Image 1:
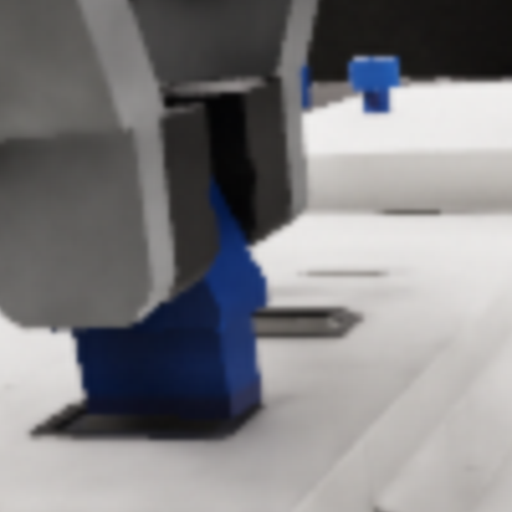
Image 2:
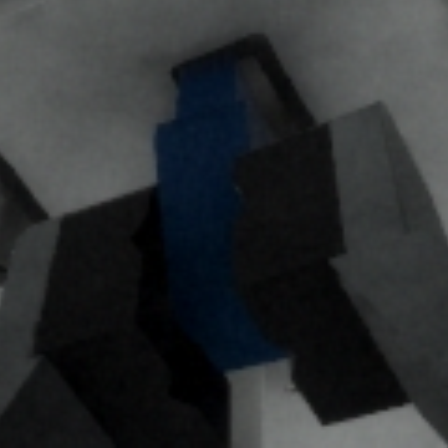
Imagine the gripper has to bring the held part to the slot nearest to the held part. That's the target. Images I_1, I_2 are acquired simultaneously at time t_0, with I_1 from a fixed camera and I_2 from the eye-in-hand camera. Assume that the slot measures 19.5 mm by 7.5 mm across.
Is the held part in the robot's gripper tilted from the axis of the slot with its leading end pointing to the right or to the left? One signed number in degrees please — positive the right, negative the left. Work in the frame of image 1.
2
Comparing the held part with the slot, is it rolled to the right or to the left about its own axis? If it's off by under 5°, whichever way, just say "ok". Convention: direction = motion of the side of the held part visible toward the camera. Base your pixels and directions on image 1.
left
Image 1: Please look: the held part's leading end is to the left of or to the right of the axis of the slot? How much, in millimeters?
3.3 mm right
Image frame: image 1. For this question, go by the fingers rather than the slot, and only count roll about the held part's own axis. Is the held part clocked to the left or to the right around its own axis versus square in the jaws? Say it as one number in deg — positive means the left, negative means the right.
5
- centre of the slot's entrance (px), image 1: (144, 419)
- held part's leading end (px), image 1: (173, 406)
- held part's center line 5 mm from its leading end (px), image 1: (166, 360)
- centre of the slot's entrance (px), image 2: (261, 127)
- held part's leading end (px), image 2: (235, 121)
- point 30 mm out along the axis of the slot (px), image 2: (263, 371)
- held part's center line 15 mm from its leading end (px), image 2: (236, 227)
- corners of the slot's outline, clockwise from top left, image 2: (193, 76), (253, 53), (325, 176), (267, 196)
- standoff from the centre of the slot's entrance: 0.8 mm
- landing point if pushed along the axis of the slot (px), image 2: (235, 116)
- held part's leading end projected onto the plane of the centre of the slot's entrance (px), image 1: (174, 413)
